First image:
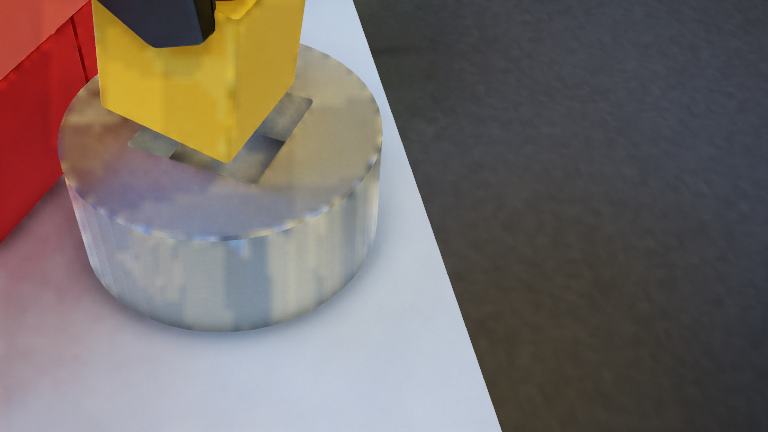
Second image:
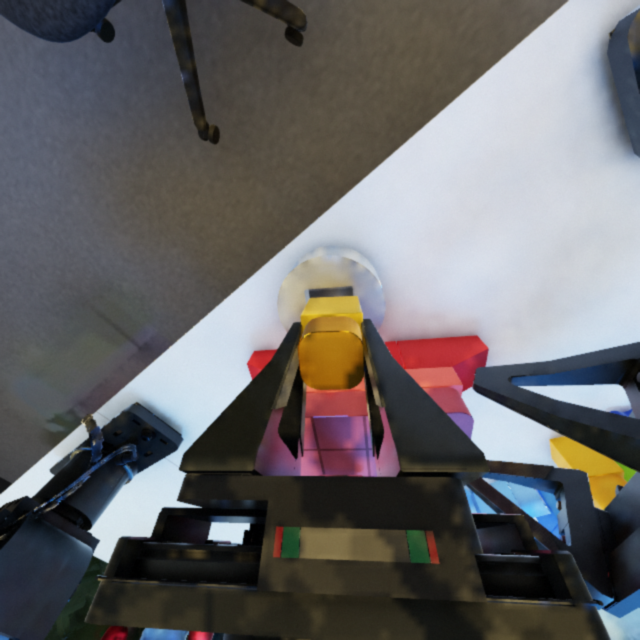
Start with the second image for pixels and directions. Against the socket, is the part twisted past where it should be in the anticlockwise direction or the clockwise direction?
clockwise
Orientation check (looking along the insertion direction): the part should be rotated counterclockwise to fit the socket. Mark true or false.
True
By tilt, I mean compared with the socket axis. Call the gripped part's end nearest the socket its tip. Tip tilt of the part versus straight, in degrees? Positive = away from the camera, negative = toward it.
+9°
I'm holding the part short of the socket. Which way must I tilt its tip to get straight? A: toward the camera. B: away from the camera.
A
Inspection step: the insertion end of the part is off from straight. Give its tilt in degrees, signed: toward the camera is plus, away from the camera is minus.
-9°
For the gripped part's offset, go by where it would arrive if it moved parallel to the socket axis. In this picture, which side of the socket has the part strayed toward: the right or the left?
It has strayed toward the right.
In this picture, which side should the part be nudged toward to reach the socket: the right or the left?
It should be nudged toward the left.
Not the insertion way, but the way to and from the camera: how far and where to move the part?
2 mm closer to the camera
